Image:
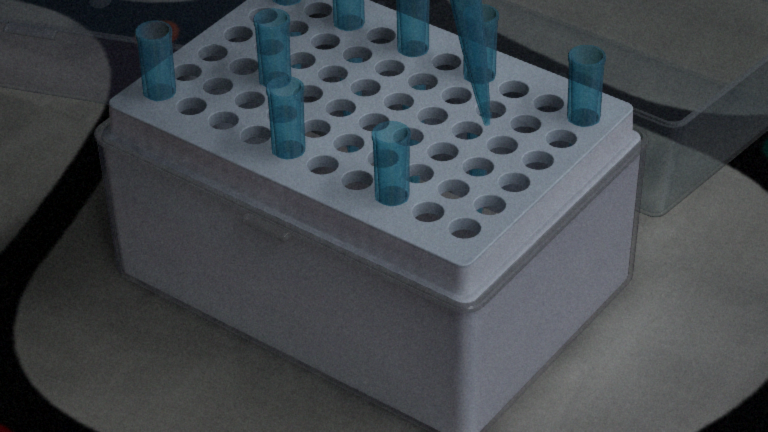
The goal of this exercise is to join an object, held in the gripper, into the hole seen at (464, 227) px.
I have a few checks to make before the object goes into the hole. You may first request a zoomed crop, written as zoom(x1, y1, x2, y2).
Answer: zoom(290, 0, 620, 330)
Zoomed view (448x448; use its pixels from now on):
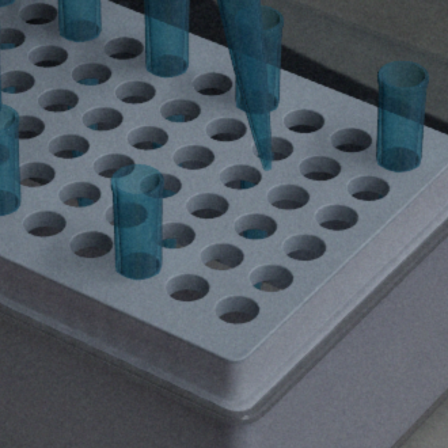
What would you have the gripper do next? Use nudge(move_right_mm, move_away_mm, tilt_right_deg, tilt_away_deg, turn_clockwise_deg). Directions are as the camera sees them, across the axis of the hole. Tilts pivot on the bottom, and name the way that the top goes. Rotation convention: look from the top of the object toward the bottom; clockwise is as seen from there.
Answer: nudge(-4.9, 0.3, 7, 12, 0)
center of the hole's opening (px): [236, 309]
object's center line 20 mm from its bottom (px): [253, 86]
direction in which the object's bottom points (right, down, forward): [0.15, 0.62, 0.77]
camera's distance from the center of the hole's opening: 49.7 cm
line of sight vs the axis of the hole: 50°
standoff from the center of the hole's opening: 31.0 mm
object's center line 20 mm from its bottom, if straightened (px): [269, 68]
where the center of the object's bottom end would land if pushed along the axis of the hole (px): [264, 310]
